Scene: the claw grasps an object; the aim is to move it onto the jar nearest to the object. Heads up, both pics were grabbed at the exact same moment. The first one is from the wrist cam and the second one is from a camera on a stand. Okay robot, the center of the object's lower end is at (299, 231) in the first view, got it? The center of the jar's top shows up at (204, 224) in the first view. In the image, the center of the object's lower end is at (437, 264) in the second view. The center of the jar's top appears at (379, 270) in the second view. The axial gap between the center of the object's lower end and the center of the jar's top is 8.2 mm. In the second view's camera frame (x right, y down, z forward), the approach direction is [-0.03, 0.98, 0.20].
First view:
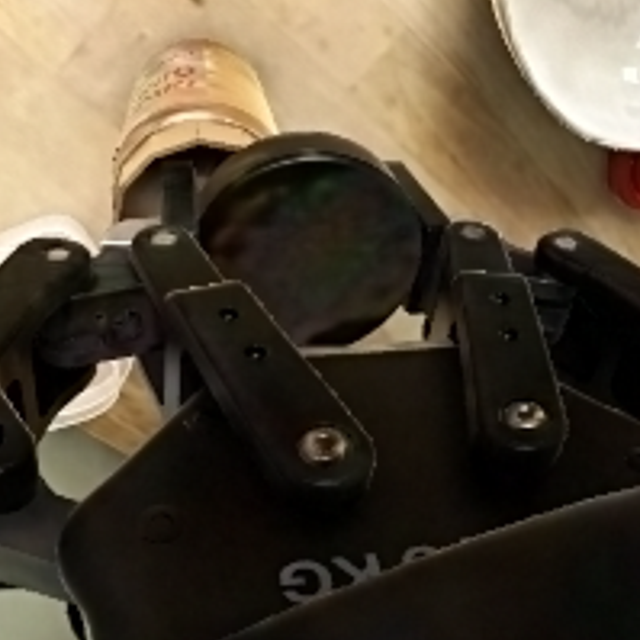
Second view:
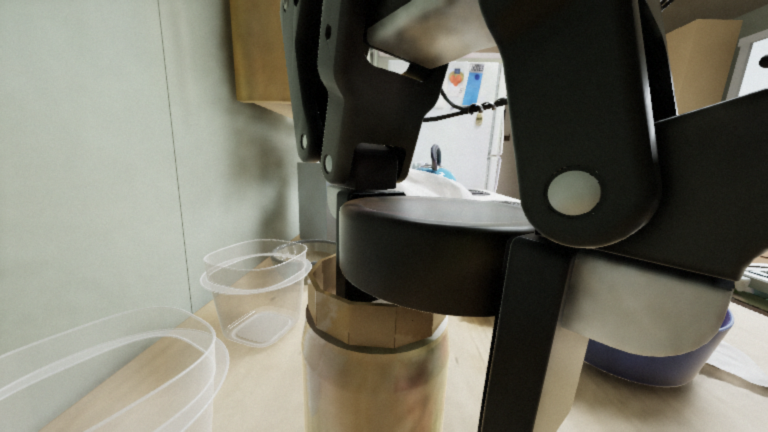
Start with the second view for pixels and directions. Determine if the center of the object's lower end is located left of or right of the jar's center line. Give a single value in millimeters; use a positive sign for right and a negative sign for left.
15.7
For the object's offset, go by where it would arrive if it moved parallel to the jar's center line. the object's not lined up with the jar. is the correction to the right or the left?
to the left
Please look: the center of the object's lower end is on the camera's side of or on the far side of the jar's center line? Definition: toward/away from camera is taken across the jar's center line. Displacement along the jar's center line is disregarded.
camera's side
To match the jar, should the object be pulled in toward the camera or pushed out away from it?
Pushed out
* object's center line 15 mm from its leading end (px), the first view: (310, 267)
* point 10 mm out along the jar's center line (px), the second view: (380, 239)
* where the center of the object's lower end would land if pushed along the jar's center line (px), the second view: (435, 295)
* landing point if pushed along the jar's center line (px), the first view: (293, 214)
